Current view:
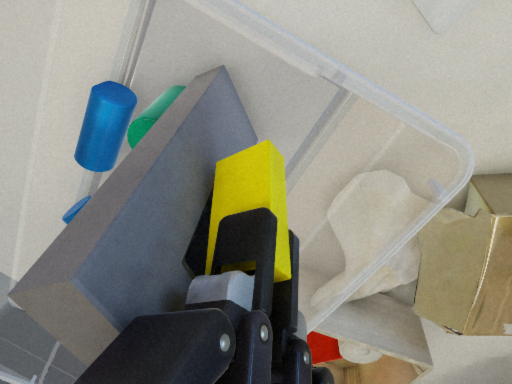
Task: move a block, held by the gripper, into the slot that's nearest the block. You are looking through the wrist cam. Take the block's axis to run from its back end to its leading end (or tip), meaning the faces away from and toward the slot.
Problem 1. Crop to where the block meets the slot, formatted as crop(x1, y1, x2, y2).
crop(90, 120, 330, 360)
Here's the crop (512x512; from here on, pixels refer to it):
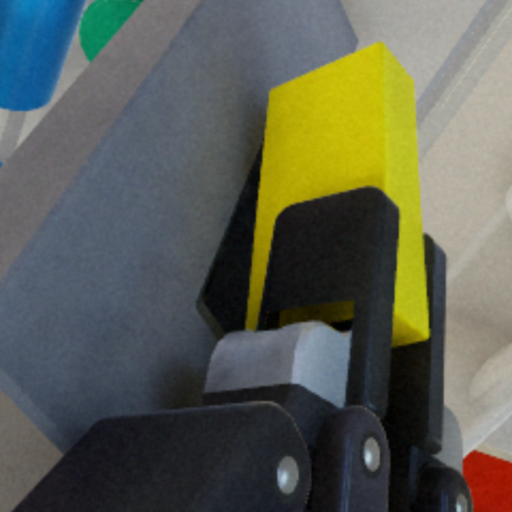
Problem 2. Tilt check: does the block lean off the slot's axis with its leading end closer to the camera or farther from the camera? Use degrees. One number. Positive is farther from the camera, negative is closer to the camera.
6
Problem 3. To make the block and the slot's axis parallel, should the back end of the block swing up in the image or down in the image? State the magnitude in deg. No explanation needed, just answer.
Down, 4°
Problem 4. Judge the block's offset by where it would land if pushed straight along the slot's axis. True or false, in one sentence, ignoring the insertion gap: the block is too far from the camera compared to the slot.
False, it is not too far from the camera.
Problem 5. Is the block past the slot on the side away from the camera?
No
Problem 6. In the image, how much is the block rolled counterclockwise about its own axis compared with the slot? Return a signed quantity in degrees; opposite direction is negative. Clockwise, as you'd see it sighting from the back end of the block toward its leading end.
19
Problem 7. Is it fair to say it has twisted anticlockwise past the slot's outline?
Yes
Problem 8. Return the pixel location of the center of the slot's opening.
(266, 221)
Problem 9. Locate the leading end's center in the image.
(278, 219)
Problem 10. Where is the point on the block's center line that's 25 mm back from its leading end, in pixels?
(386, 181)
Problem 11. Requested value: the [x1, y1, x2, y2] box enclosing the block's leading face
[241, 88, 305, 374]
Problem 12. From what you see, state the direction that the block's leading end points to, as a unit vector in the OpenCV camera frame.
[-0.85, 0.32, 0.42]
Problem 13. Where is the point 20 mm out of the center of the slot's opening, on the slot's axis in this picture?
(352, 199)
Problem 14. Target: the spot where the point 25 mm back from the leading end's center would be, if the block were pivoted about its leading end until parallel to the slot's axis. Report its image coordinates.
(394, 189)
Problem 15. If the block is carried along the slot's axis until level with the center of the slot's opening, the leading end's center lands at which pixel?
(251, 226)
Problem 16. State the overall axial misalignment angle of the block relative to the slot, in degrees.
8°
